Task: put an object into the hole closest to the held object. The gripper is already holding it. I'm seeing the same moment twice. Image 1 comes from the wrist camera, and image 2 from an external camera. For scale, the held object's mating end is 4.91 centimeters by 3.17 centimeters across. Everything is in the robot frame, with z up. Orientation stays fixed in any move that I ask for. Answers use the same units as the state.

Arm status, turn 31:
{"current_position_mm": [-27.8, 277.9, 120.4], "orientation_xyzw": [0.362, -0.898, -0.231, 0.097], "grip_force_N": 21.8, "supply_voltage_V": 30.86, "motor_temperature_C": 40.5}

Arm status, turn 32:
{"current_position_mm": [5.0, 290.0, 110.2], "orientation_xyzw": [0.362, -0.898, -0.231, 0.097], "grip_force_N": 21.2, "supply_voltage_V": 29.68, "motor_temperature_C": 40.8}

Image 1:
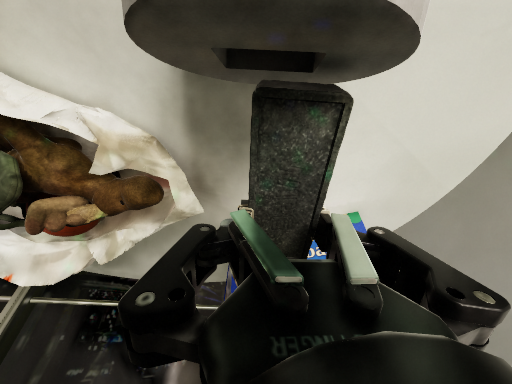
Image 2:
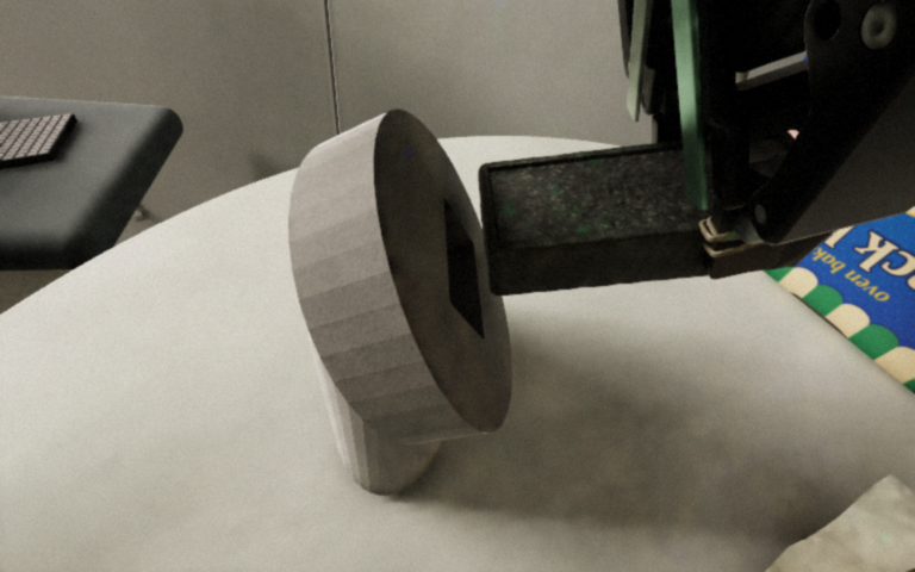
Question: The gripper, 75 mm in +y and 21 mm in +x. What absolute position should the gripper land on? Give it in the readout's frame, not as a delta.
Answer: [26.0, 365.0, 110.2]

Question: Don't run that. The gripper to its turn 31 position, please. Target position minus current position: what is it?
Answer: [-32.8, -12.1, 10.2]
